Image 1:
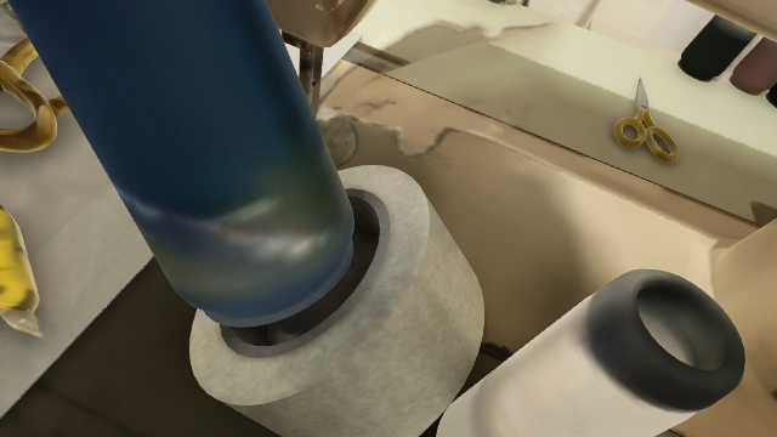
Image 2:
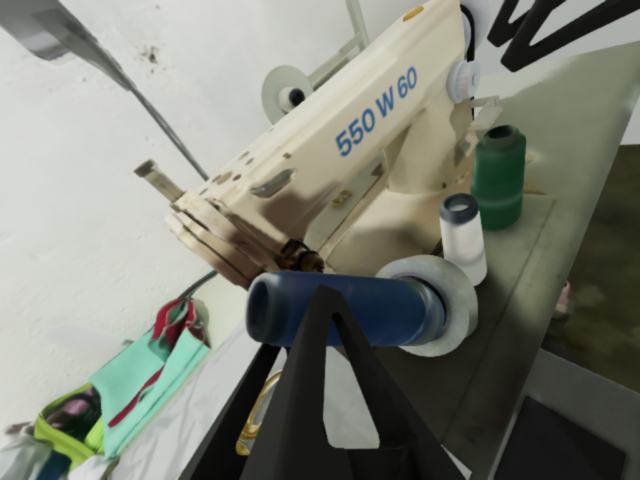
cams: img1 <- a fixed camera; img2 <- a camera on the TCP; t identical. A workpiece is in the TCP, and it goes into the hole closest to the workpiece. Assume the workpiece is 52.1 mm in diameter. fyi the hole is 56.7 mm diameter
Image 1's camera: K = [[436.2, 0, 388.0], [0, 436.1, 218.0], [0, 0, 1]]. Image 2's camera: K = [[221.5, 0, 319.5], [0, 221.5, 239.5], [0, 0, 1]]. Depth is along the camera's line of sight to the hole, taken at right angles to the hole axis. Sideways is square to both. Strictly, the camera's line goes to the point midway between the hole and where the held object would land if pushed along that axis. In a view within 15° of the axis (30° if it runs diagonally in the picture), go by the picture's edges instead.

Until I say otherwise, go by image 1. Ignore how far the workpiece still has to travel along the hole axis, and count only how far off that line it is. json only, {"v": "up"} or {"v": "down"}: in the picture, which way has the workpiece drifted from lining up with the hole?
{"v": "down"}

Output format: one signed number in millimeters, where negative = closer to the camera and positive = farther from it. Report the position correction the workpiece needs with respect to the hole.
3.8

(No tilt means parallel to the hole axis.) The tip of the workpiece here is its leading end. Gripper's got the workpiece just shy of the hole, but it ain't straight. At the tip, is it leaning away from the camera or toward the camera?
Away

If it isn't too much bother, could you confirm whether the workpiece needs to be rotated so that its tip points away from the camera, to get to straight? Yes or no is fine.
No

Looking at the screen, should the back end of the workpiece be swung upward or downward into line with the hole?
downward
